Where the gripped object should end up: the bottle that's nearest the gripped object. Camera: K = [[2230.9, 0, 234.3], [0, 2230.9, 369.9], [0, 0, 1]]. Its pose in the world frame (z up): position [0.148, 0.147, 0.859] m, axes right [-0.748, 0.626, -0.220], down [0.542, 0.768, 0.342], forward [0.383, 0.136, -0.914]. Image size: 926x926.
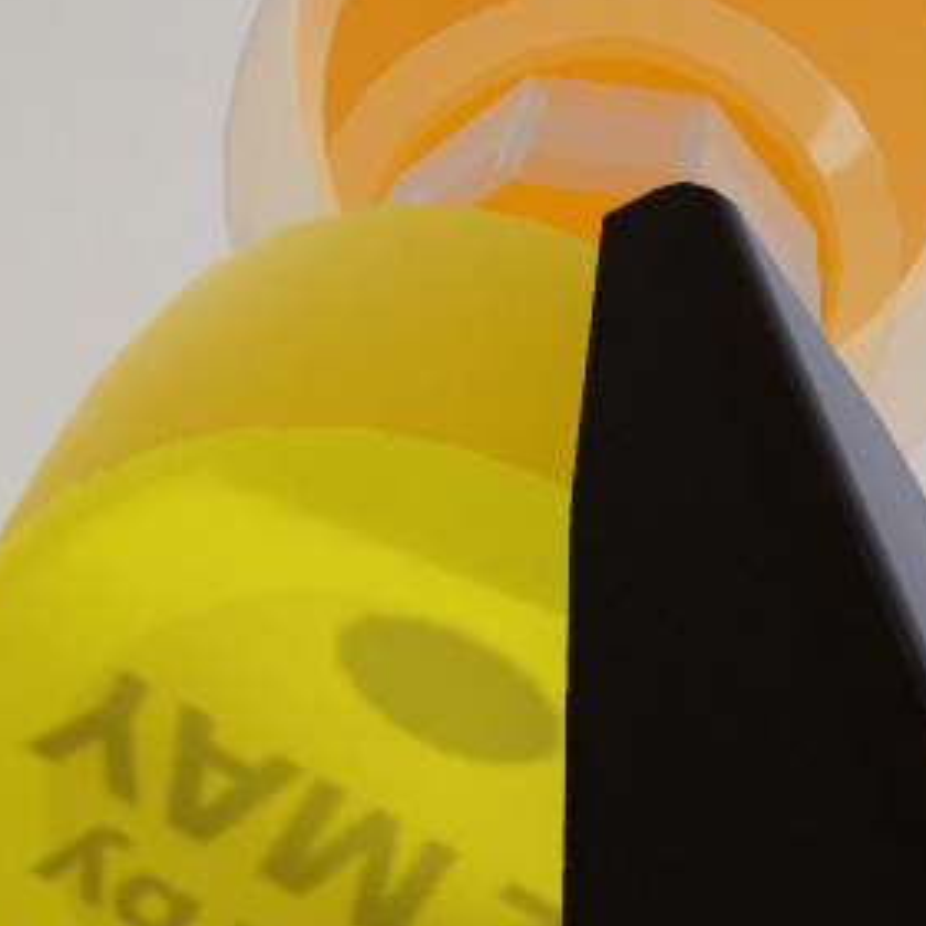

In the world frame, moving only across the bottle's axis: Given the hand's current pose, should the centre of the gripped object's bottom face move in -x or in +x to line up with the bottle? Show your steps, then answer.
Move right ≈ 3.3 mm, along [-0.62, 0.79, 0.00]
Move away from the camera ≈ 0.6 mm, along [0.79, 0.62, 0.00]
x: 3.3 × -0.62 + 0.6 × 0.79 = -1.6 mm
=> -x
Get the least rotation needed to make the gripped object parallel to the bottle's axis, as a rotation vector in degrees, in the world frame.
[3, -3, 0]
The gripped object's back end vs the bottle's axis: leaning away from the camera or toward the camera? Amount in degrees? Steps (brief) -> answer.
If it were straight, the gripped object would be seen about 26° from end-on
It's seen about 30° from end-on
Its back end leans 30 - 26 = 4° away from the camera, so its leading end points toward the camera
=> away, 4°
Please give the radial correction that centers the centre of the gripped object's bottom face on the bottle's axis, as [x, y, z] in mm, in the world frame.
[-1.5, 3.0, 0.0]
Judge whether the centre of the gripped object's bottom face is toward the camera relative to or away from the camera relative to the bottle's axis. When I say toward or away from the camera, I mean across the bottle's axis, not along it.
toward
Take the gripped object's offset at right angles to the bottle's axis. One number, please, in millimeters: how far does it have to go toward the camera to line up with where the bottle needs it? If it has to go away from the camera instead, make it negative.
-0.6 mm
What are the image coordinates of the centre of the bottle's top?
(567, 387)
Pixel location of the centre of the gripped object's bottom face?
(436, 551)
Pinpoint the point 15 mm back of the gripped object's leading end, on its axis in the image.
(364, 784)
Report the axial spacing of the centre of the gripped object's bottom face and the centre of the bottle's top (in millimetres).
21.8 mm
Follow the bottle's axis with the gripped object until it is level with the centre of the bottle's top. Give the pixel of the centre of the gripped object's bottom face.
(501, 355)
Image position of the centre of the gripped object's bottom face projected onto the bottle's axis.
(518, 591)
